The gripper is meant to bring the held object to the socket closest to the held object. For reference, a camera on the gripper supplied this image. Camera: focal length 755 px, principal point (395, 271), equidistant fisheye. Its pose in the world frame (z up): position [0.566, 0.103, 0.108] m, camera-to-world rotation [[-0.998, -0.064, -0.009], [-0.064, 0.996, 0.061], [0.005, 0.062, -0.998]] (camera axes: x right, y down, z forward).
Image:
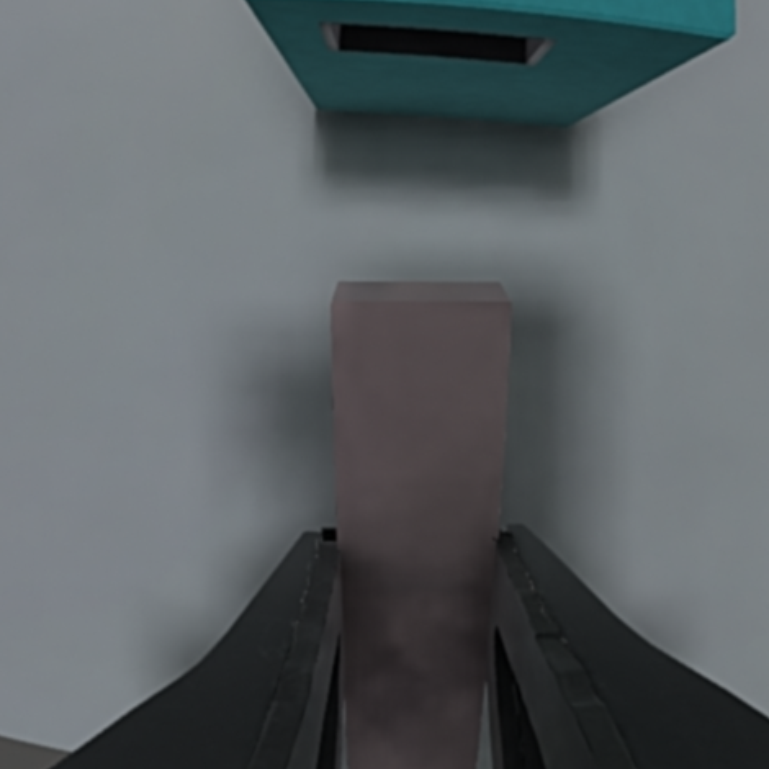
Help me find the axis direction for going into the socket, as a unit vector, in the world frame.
[0.00, -1.00, 0.00]

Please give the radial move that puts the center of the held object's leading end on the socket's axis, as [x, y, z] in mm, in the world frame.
[0.1, 0.0, 0.7]

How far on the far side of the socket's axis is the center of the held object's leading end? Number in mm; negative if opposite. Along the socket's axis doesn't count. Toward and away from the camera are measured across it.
0.7

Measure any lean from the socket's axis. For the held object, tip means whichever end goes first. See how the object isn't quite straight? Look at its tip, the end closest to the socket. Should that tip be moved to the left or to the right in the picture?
Right

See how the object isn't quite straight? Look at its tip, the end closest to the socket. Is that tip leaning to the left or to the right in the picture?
Left

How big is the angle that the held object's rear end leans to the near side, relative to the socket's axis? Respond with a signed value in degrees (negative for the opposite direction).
-9
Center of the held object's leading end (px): (420, 290)
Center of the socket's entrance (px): (435, 44)
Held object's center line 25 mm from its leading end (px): (417, 486)
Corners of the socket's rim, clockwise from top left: (329, 23), (546, 39), (525, 63), (337, 50)
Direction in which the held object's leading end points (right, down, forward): [0.00, -0.98, -0.22]
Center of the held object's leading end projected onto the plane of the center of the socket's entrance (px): (435, 45)
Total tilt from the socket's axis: 10°
